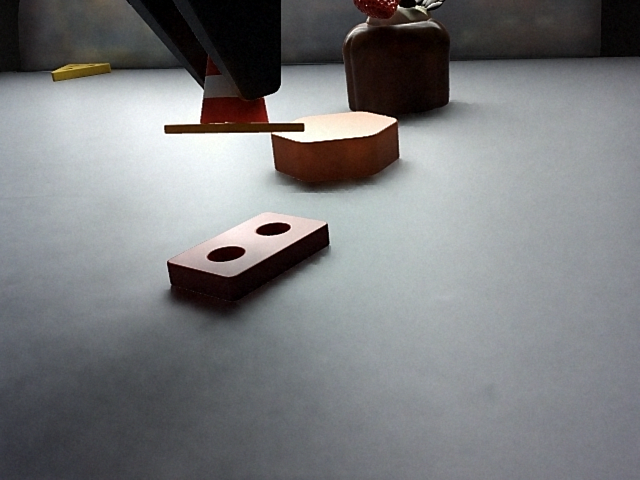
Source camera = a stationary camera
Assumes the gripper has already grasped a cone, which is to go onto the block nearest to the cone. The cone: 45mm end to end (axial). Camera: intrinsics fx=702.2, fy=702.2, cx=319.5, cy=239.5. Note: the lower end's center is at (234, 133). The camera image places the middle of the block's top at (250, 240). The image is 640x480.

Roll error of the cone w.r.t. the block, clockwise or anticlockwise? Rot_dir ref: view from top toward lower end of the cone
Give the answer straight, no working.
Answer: clockwise
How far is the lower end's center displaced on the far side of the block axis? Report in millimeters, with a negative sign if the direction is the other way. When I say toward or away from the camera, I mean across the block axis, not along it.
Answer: 7.0
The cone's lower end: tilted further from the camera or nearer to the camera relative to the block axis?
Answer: nearer
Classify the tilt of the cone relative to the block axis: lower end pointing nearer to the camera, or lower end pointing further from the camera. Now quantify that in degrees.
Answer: nearer, 12.3 deg
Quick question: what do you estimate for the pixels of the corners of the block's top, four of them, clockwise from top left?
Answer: (162, 261), (264, 210), (330, 221), (232, 278)
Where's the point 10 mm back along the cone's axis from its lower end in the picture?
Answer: (233, 96)
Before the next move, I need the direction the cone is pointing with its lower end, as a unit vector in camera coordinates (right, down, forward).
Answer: [0.01, 0.99, 0.15]
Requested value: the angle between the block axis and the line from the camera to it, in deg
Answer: 68.8 deg
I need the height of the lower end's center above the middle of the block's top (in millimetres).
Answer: 29.5 mm
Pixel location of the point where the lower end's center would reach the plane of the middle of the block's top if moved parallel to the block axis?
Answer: (248, 232)
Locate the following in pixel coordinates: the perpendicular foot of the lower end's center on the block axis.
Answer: (235, 138)
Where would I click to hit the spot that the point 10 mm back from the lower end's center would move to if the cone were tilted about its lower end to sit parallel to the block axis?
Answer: (229, 96)
